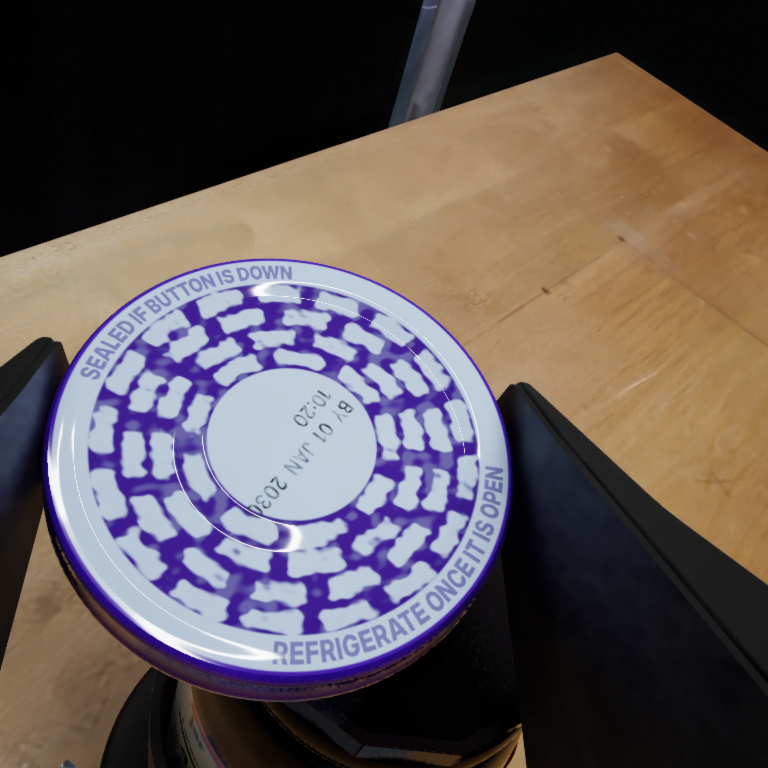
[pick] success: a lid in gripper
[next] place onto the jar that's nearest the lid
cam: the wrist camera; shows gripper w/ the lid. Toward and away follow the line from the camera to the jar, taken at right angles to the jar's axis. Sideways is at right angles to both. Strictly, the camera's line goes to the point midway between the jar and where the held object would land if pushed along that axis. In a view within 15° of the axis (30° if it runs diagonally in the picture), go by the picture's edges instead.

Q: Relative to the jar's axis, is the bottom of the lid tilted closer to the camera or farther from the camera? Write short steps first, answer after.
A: Bottom at x=287, y=462
10 mm back along its center line: x=296, y=430
If it were straight, that would be at x=300, y=422
The difference has a component of 9.0 px closer to the camera
At about 5.83 px/mm, that's 9.0 / 5.83 = 1.5 mm
Its top leans asin(1.5 / 10) = 9° that way, so its bottom points farther from the camera
Answer: Farther
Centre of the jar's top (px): x=413, y=572
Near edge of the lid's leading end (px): x=165, y=675
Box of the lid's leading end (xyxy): [45, 283, 501, 702]
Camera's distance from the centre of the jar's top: 14.1 cm
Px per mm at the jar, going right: 5.7
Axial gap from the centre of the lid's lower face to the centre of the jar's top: 24.3 mm
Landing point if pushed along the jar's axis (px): x=262, y=541
